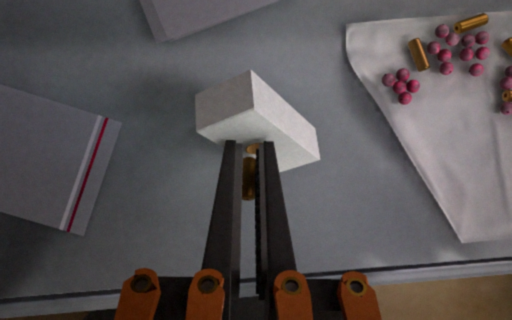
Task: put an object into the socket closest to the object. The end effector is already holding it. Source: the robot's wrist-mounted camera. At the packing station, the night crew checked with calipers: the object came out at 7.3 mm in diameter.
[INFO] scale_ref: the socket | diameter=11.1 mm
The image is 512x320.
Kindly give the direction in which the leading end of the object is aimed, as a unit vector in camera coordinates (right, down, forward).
[0.06, -0.94, 0.34]

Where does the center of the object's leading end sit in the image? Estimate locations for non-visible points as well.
(249, 158)

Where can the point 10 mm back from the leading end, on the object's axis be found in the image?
(248, 179)

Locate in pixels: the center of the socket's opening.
(258, 148)

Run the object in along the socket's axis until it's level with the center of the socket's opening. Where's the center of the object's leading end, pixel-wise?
(249, 152)

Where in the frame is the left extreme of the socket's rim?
(246, 149)

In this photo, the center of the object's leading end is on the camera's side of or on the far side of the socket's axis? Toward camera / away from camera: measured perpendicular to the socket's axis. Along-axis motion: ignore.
far side

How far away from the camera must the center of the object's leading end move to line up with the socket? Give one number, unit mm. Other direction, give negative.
-3

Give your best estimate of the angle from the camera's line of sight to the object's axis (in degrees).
70

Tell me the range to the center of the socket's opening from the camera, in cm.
18.5 cm

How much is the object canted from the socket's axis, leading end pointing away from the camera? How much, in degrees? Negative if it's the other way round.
-4

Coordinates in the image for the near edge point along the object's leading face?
(249, 156)

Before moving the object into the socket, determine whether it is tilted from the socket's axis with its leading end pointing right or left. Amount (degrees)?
8° right

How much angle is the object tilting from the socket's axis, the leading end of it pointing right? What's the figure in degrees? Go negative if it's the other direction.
8
